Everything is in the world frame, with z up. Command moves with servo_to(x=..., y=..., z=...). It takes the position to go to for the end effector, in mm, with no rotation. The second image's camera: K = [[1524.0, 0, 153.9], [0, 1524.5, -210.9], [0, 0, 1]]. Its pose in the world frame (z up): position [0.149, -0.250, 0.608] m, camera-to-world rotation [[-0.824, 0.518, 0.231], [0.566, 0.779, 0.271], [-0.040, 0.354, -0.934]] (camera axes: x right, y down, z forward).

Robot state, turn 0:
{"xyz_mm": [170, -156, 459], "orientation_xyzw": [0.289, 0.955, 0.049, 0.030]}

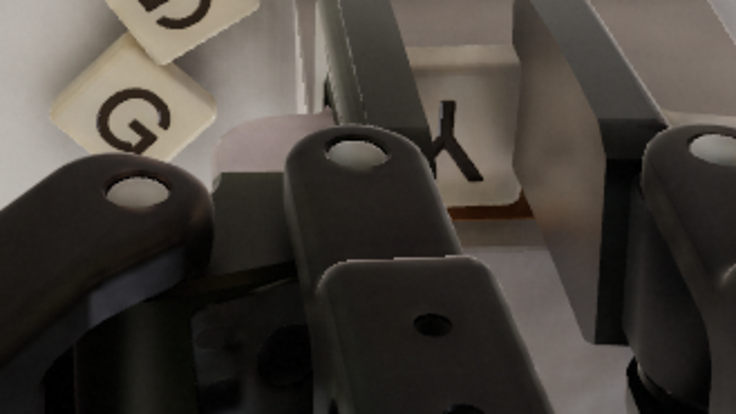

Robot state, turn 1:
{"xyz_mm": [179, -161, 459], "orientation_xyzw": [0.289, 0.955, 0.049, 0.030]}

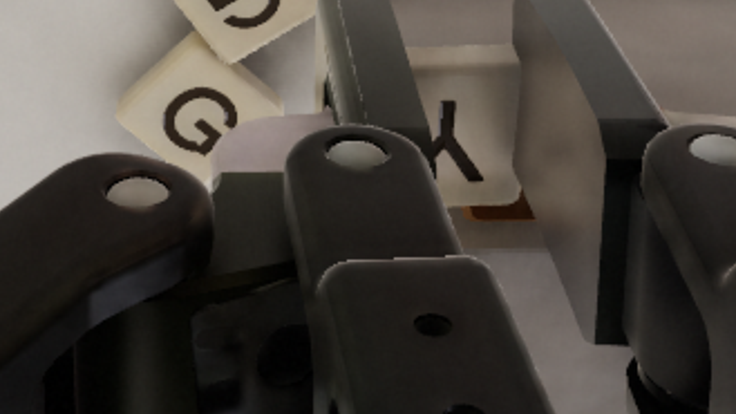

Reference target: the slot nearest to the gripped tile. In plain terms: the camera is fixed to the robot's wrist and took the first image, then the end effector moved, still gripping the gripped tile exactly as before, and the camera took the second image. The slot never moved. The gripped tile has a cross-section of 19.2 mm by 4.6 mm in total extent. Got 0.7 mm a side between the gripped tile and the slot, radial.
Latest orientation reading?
[0.289, 0.955, 0.049, 0.030]
